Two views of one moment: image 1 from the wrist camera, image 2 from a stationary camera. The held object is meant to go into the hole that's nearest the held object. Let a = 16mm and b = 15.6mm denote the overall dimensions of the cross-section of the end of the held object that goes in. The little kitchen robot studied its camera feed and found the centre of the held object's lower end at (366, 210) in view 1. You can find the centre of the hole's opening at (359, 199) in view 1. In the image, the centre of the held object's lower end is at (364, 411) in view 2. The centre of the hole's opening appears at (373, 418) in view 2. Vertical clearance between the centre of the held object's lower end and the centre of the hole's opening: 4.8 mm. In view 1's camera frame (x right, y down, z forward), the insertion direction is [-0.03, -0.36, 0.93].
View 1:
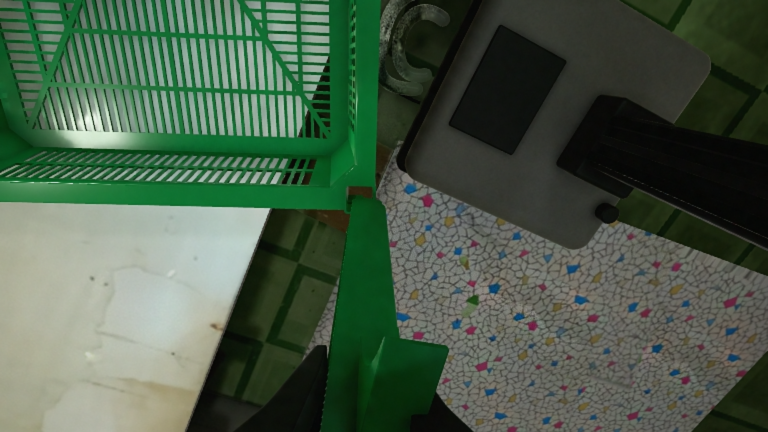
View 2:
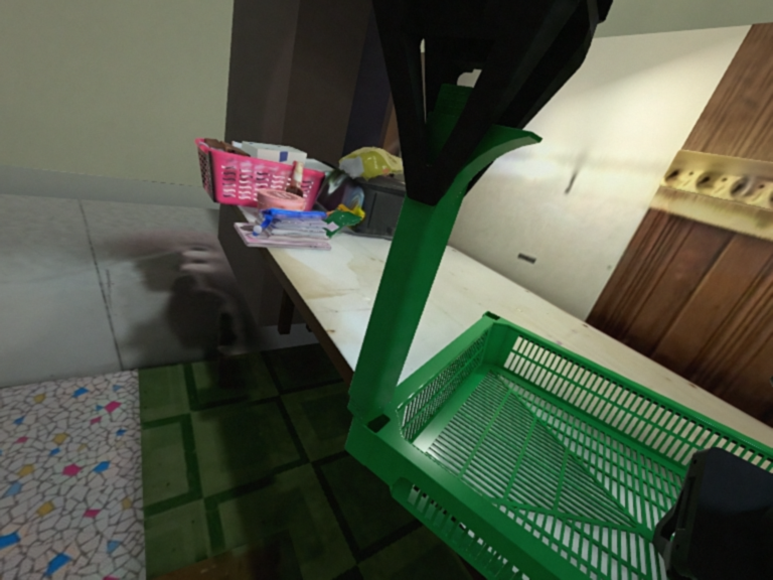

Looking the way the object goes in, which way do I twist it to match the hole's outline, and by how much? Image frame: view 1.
Counterclockwise, 10°
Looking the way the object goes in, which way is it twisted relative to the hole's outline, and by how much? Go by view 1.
Clockwise, 10°
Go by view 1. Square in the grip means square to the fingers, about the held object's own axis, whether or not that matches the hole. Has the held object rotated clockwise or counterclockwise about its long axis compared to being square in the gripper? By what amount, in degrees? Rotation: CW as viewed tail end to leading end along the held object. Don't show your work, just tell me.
10 degrees clockwise
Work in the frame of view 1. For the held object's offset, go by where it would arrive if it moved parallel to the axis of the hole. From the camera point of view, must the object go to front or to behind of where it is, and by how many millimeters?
To front, 5.1 mm
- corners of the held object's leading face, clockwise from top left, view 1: (356, 195), (382, 200), (377, 225), (351, 220)
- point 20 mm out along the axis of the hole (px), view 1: (358, 211)
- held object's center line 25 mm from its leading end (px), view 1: (366, 227)
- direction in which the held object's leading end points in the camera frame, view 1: [-0.03, -0.36, 0.93]
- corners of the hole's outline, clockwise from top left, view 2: (354, 417), (370, 404), (391, 419), (375, 433)
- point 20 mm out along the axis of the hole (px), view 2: (381, 393)
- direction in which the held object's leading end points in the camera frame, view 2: [-0.26, 0.88, 0.38]
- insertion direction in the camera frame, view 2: [-0.26, 0.89, 0.38]
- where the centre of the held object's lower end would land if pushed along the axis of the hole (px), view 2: (362, 417)
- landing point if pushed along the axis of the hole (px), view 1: (366, 207)
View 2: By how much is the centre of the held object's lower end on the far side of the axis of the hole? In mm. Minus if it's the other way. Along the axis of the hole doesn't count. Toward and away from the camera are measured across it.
-1.7
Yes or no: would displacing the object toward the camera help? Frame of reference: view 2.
No
